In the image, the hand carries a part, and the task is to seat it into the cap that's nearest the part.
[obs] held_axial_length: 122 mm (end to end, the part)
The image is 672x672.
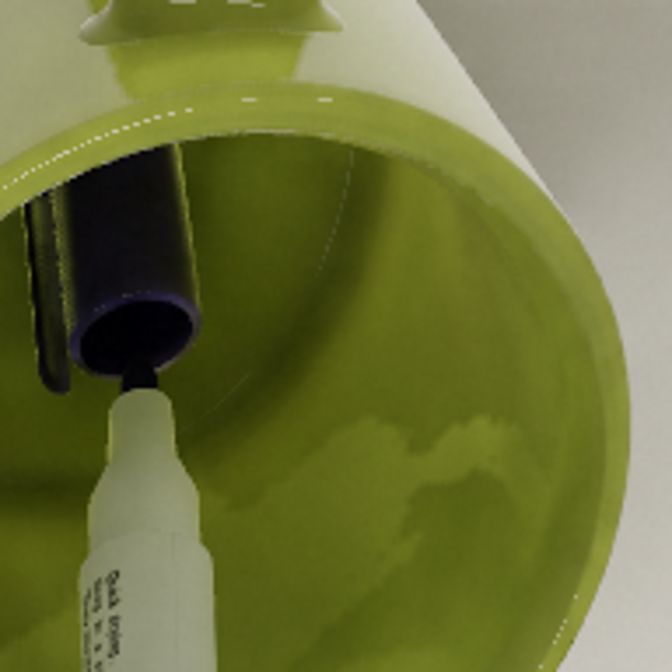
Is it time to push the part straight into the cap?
No. Tilt the part's back end 5° to the right and 9° further from the camera, pivoting on its leading end. Then guide it straight in.
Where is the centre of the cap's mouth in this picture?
(135, 339)
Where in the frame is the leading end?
(138, 355)
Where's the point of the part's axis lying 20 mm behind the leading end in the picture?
(143, 507)
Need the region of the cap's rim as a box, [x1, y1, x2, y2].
[79, 300, 192, 375]
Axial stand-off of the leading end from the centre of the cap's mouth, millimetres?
2.1 mm
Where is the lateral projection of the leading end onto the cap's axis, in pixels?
(137, 356)
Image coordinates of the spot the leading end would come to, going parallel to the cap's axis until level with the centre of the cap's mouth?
(136, 337)
